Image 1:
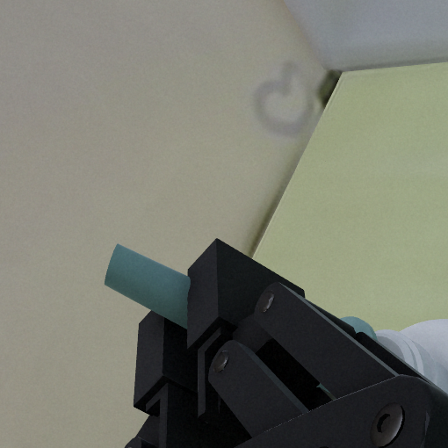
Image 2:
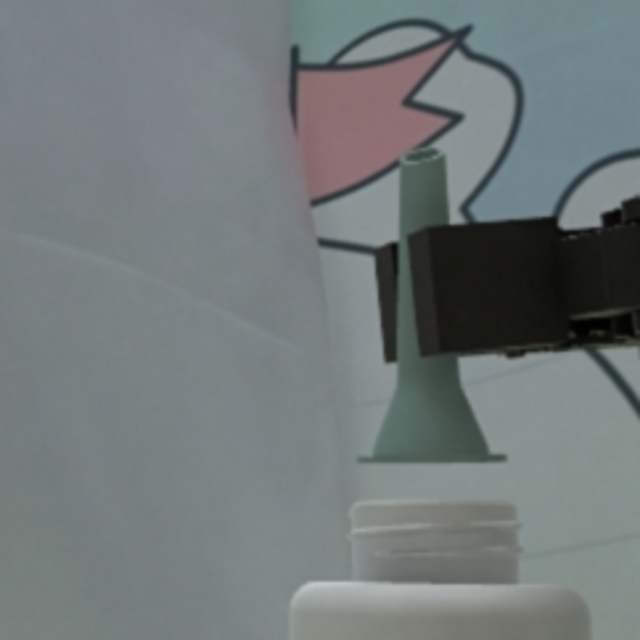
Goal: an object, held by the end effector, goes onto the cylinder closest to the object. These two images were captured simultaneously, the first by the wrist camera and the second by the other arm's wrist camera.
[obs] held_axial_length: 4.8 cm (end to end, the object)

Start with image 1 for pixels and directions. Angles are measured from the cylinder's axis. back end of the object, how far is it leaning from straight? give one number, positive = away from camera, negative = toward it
+4°
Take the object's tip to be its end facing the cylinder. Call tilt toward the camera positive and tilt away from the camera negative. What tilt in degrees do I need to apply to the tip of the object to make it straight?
-4°
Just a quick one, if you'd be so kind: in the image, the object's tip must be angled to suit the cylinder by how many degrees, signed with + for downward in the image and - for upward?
+4°
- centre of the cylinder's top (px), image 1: [359, 390]
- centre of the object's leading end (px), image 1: [335, 376]
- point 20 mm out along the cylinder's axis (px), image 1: [279, 341]
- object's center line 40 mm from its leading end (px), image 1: [145, 281]
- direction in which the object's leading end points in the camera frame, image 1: [0.78, 0.45, 0.43]
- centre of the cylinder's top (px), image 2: [432, 501]
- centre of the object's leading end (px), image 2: [430, 462]
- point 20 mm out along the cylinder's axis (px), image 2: [427, 369]
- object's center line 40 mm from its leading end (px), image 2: [423, 197]
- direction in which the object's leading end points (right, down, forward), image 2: [0.01, 1.00, -0.04]
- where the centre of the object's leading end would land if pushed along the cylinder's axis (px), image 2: [431, 501]
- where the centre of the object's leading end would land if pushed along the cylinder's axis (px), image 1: [358, 390]
